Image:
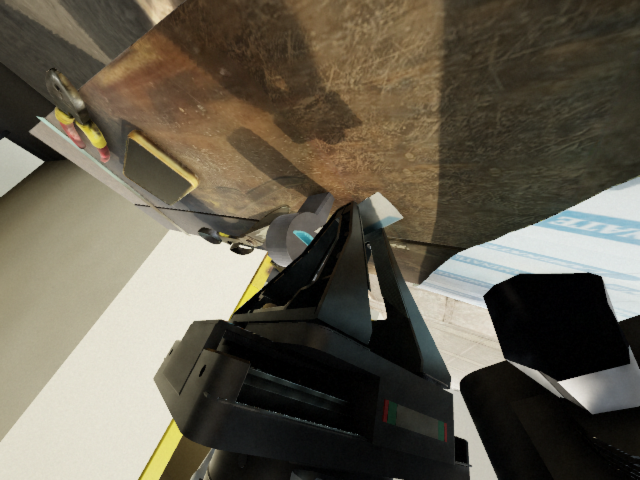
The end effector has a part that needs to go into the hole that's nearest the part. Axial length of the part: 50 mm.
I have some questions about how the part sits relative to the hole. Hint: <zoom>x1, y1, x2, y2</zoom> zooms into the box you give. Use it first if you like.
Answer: <zoom>250, 160, 410, 320</zoom>
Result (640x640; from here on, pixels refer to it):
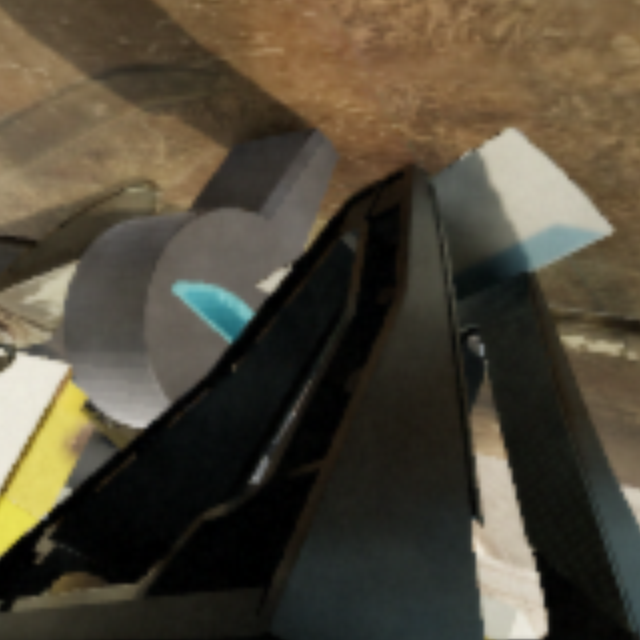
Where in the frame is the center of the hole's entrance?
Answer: [237, 322]
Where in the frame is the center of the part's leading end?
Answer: [307, 318]
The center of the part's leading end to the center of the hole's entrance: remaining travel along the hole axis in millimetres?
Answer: 27.6 mm
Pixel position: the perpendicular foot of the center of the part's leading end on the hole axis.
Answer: [343, 322]
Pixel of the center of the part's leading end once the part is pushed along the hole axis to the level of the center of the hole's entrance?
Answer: [201, 319]
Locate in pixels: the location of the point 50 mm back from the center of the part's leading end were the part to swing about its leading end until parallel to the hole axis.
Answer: [590, 316]
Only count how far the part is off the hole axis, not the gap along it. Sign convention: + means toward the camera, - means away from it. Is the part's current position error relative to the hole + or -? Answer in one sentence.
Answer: The error is +.
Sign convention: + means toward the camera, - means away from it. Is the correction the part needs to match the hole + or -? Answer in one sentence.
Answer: The correction is -.
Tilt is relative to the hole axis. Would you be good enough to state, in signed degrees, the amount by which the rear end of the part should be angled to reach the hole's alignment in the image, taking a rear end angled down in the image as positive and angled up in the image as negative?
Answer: +21.4°
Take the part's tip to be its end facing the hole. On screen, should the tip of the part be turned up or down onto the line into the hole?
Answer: up
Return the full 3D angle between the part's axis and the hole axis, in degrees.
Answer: 21.4°
